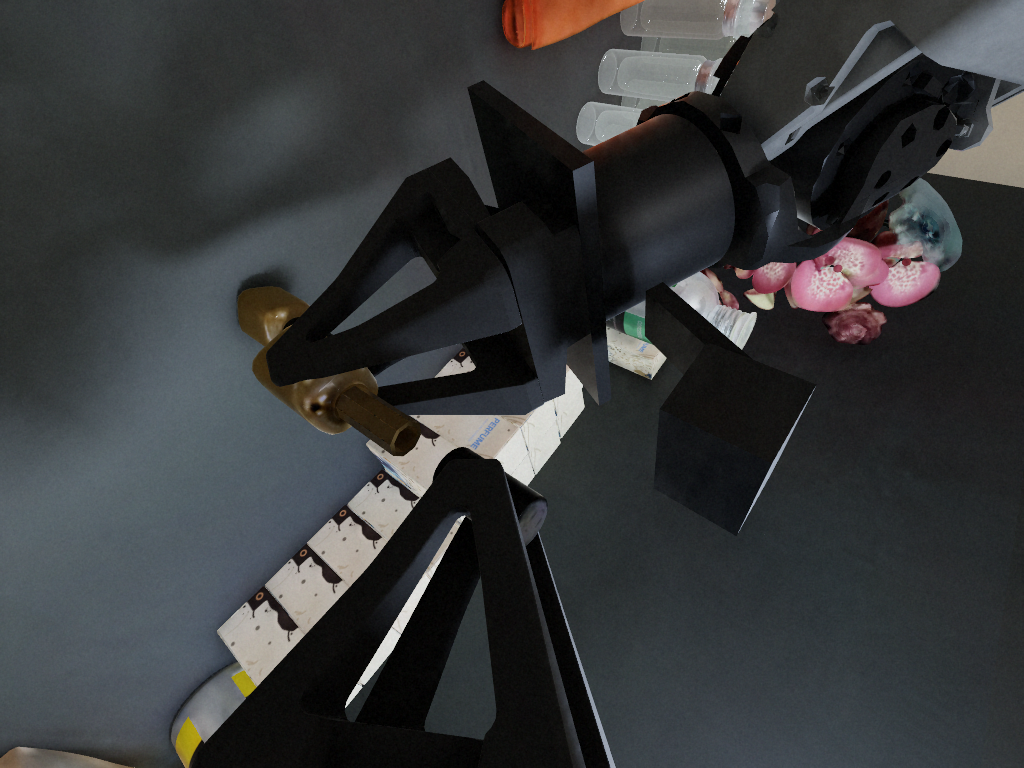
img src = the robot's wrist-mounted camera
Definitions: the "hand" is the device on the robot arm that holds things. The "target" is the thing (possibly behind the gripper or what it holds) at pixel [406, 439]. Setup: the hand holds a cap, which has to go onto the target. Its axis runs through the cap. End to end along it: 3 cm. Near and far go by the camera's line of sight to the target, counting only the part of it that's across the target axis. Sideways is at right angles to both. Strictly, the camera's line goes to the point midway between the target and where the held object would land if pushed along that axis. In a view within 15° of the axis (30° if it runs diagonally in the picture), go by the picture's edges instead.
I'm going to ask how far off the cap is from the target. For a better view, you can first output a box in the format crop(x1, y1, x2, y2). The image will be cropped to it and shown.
crop(340, 350, 570, 580)
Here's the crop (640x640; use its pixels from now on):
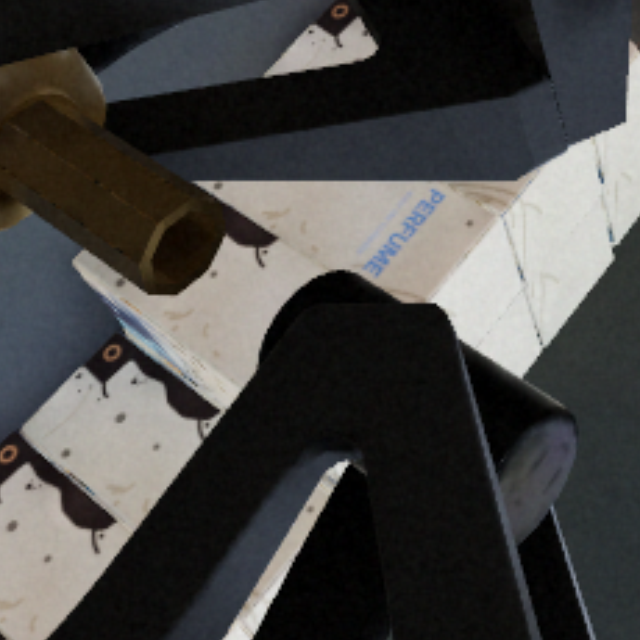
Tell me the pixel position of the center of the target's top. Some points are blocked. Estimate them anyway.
(184, 248)
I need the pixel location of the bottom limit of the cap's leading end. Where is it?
(265, 399)
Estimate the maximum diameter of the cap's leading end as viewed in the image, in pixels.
156
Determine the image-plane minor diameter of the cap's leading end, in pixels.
84
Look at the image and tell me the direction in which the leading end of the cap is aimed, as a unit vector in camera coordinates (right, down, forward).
[-0.75, -0.38, 0.54]
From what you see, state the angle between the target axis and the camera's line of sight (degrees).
53
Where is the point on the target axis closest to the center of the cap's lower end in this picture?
(281, 315)
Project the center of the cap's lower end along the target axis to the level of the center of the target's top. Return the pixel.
(215, 269)
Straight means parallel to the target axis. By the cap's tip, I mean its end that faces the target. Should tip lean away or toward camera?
toward
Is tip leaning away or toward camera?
away
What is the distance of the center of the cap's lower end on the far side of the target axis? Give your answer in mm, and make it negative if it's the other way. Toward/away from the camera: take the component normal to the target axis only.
6.7
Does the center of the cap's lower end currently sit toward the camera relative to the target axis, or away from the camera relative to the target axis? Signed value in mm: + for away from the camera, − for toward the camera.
6.7
